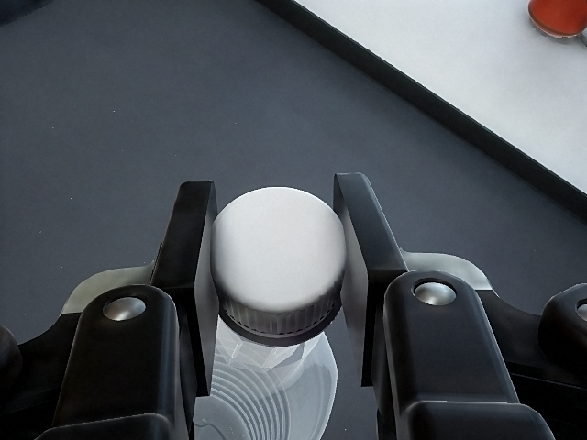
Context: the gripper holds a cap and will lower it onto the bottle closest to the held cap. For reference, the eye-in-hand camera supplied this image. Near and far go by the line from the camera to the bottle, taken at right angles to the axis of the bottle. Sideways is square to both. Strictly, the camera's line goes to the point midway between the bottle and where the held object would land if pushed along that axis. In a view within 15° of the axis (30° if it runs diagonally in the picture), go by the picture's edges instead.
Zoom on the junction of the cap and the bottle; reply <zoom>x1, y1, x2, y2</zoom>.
<zoom>160, 180, 350, 370</zoom>
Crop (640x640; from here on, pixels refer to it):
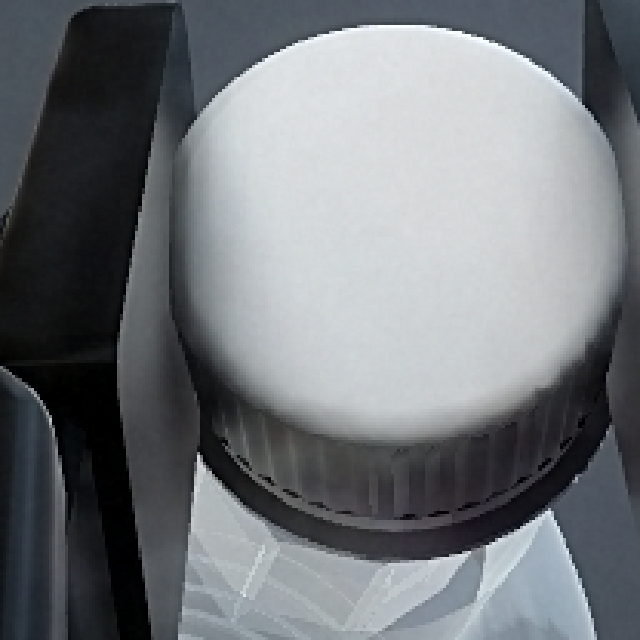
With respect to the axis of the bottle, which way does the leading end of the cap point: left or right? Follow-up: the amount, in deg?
Right, 11°
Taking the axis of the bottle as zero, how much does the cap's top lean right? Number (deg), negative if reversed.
-11
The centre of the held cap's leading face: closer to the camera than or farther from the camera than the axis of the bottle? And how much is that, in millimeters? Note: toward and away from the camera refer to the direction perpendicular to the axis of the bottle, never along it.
0 mm
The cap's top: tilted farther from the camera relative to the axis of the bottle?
No
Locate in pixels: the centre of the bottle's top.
(353, 428)
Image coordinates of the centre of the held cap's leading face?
(398, 343)
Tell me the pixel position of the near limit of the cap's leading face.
(303, 547)
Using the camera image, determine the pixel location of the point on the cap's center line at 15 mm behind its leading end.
(395, 225)
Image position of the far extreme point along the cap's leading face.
(482, 162)
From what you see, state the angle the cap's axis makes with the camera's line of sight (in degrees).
25°
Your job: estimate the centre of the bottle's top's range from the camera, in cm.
12.3 cm
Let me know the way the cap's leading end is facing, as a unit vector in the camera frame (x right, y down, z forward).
[-0.01, 0.52, 0.86]
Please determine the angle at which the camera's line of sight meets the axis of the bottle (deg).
27°
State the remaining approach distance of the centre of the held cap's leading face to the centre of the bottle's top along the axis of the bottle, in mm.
12 mm
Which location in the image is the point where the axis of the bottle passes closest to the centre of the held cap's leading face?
(393, 348)
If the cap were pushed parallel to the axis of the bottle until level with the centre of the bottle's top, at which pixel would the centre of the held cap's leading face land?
(358, 423)
